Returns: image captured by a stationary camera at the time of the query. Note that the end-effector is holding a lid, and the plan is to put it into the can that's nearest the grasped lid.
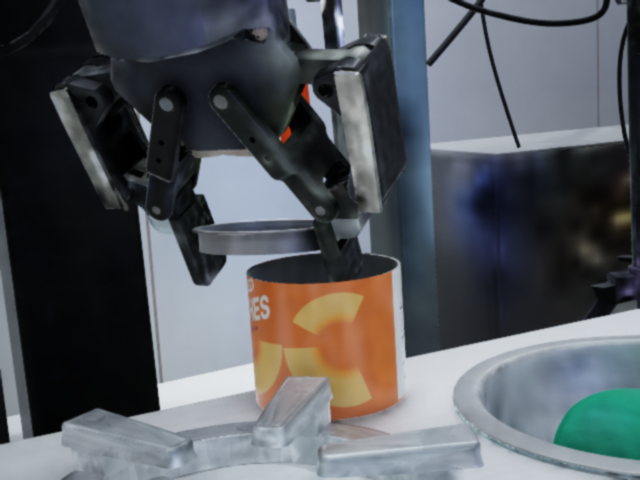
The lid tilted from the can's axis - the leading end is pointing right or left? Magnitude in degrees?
left, 1 degree
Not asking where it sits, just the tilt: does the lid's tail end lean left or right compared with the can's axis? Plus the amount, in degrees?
right, 1 degree
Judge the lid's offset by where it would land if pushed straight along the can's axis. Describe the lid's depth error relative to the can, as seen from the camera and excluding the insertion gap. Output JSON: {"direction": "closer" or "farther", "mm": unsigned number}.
{"direction": "farther", "mm": 19.3}
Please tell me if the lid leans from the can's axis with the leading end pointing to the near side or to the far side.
near side
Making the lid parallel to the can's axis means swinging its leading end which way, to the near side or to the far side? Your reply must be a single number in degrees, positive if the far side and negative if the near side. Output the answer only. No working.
+4
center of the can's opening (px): (323, 267)
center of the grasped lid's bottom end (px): (269, 247)
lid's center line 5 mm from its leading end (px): (268, 236)
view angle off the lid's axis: 84 degrees
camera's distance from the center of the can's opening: 40.4 cm
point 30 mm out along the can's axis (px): (319, 196)
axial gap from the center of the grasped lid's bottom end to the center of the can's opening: 6.8 mm
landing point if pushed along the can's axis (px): (270, 262)
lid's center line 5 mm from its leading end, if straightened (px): (268, 236)
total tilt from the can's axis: 5 degrees
